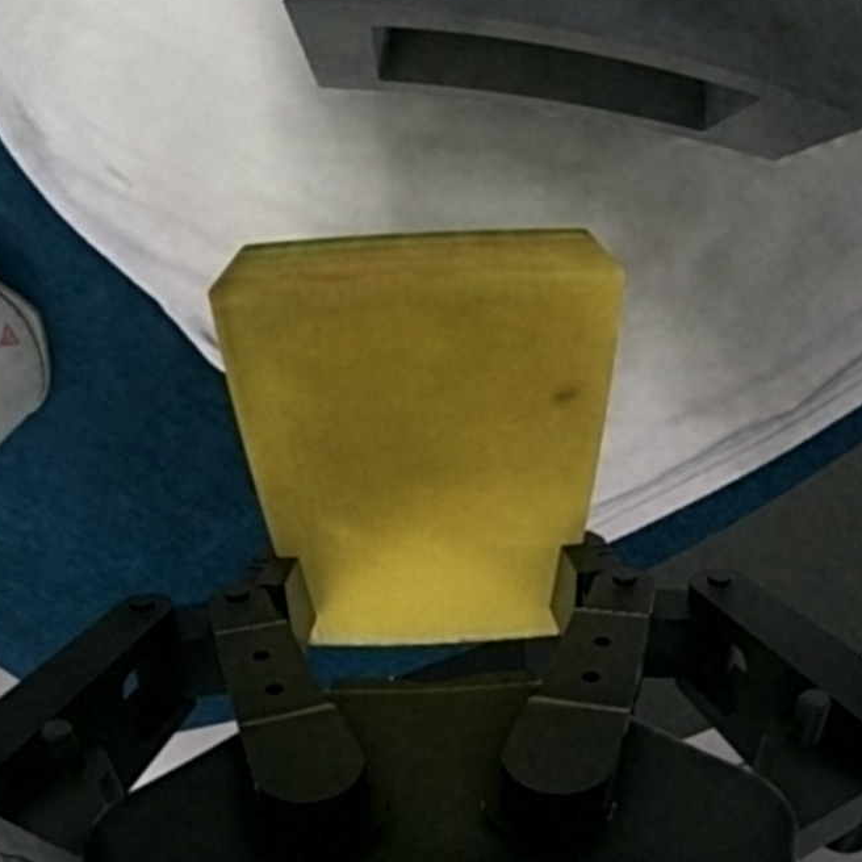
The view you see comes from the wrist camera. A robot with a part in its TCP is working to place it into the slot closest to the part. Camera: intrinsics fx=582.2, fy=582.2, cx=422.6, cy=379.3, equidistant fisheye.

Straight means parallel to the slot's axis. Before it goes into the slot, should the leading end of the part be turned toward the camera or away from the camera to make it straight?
away

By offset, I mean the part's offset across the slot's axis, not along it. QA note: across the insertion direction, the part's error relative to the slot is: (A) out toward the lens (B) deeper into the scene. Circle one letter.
A

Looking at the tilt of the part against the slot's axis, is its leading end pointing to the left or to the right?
left

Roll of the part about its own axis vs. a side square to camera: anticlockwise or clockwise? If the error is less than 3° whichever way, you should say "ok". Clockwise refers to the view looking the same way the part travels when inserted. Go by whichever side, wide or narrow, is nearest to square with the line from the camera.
ok
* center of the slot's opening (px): (565, 78)
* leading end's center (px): (414, 250)
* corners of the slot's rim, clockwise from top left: (370, 25), (763, 97), (703, 132), (378, 80)
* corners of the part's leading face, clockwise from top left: (240, 243), (589, 226), (628, 269), (204, 289)
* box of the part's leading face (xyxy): [204, 226, 628, 289]
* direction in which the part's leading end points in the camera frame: [-0.04, -0.85, -0.53]
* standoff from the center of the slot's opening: 36.6 mm
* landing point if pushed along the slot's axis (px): (433, 60)
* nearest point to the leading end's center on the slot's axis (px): (552, 265)
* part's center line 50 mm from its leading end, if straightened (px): (389, 521)
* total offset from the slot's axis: 24.9 mm
